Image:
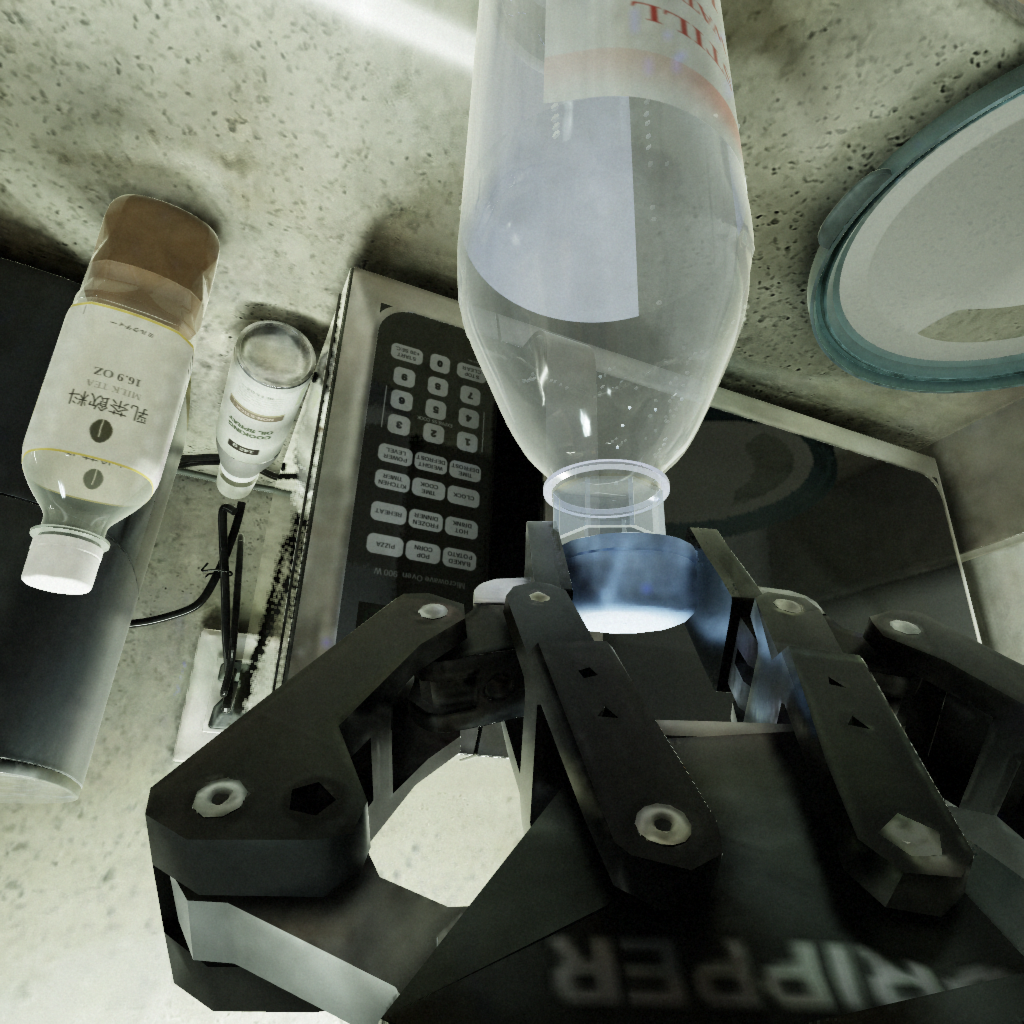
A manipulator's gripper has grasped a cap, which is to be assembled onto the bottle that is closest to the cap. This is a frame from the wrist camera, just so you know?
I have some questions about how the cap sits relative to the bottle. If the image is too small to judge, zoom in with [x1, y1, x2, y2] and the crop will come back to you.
[450, 430, 740, 720]
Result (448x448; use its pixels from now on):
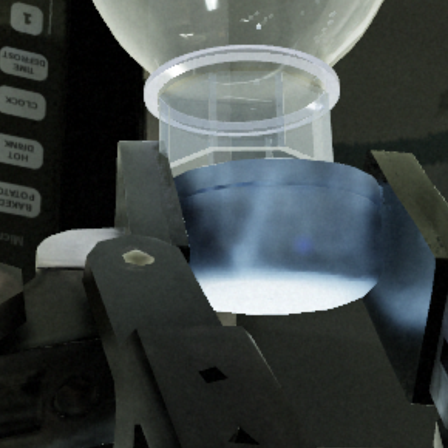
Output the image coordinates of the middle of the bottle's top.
(244, 180)
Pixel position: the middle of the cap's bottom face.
(267, 190)
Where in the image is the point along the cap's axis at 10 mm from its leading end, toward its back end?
(269, 256)
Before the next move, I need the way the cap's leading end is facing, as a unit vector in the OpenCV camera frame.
[0.02, -0.93, 0.36]
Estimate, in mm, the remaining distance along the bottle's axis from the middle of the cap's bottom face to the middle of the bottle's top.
2 mm
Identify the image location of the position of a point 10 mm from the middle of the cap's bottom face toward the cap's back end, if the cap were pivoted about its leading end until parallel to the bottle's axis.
(269, 254)
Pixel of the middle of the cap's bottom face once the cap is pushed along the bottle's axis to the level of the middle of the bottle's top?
(266, 181)
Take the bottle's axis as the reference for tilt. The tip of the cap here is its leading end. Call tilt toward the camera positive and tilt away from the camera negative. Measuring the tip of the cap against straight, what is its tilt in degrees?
+3°
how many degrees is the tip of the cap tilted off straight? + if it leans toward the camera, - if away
+3°
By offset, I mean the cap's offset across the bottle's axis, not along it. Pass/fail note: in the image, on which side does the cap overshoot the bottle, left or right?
Right
